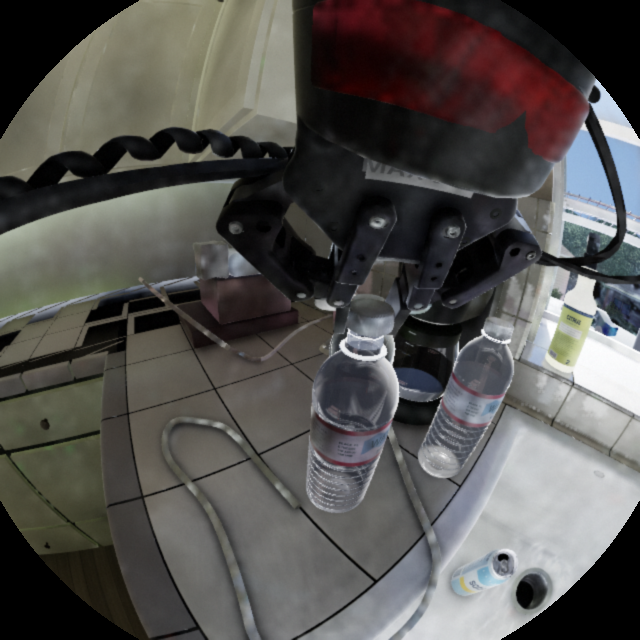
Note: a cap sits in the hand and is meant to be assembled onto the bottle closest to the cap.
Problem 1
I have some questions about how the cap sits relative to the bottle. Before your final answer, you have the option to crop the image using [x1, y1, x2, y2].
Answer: [330, 300, 430, 400]
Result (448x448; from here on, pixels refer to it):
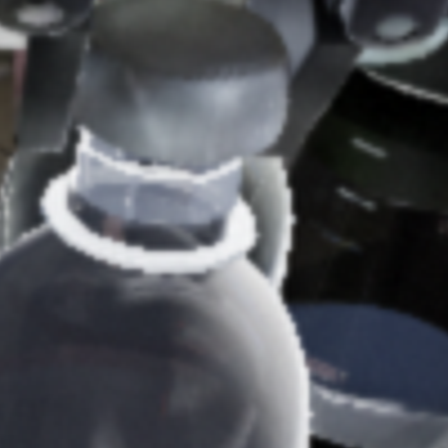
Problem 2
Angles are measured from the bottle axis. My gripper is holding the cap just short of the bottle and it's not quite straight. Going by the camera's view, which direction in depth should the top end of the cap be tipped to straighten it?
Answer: Away from the camera
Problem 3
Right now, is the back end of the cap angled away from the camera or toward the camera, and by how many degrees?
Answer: Toward the camera, 6 degrees
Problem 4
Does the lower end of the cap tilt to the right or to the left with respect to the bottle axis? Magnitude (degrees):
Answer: 0 degrees
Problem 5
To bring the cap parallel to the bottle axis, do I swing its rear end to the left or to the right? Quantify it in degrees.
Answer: 0 degrees
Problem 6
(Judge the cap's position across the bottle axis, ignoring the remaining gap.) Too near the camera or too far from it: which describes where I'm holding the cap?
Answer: Too near the camera.
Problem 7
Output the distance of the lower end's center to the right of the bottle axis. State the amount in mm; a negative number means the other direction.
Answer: 1.1
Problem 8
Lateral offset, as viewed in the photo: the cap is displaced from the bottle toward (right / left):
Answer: Right
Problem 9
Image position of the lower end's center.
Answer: [174, 108]
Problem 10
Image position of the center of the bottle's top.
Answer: [160, 143]
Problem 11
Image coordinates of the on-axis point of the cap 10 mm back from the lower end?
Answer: [183, 41]
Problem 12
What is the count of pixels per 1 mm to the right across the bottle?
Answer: 7.0
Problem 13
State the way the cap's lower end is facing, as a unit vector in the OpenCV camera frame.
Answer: [-0.04, 0.88, 0.46]
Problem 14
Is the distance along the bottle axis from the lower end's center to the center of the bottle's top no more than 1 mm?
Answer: no
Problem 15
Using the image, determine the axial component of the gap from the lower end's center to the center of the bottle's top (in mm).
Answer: 8.0 mm
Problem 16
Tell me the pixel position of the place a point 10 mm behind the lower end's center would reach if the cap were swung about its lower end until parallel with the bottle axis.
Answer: [184, 38]
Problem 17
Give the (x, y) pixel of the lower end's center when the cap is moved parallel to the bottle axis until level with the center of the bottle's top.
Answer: [165, 161]
